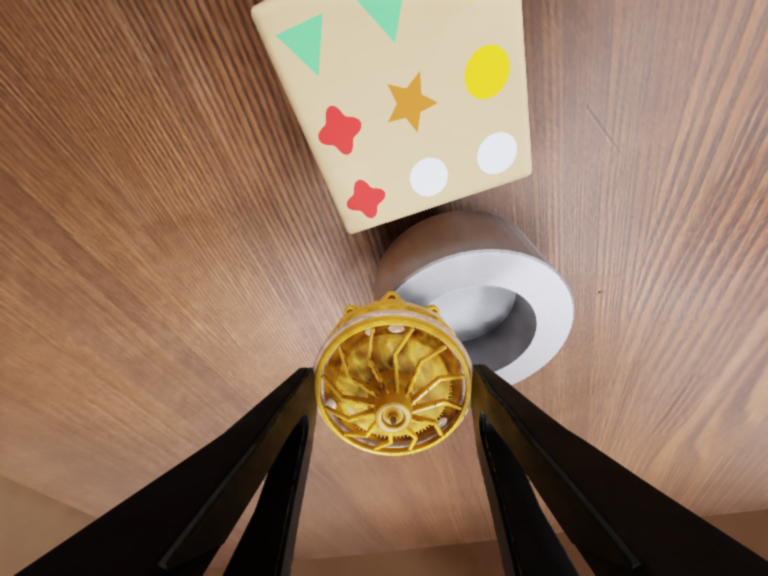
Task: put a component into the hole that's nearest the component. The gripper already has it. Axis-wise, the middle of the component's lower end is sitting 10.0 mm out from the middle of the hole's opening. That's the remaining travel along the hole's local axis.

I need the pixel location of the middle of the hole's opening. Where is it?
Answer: (471, 337)
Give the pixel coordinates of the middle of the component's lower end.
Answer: (391, 353)
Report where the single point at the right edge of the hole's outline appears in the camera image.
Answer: (536, 326)
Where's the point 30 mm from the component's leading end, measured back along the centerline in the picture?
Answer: (392, 403)
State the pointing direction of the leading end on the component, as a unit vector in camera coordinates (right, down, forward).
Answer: [0.01, -0.28, 0.96]
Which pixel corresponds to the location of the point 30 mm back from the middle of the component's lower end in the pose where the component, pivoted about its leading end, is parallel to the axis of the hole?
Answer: (394, 427)
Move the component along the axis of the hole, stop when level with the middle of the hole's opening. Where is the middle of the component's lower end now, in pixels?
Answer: (390, 335)
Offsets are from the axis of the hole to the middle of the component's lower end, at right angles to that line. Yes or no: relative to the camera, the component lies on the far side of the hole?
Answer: No
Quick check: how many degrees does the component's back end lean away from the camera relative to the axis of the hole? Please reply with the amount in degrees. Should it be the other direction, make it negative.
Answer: -19
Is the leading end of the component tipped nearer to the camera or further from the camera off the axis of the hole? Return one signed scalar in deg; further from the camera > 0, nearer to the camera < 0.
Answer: 19
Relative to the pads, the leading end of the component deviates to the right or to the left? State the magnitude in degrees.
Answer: 0°
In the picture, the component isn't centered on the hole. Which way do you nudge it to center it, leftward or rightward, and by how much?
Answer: Rightward, 32.1 mm
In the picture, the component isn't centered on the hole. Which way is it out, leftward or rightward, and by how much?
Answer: Leftward, 32.1 mm
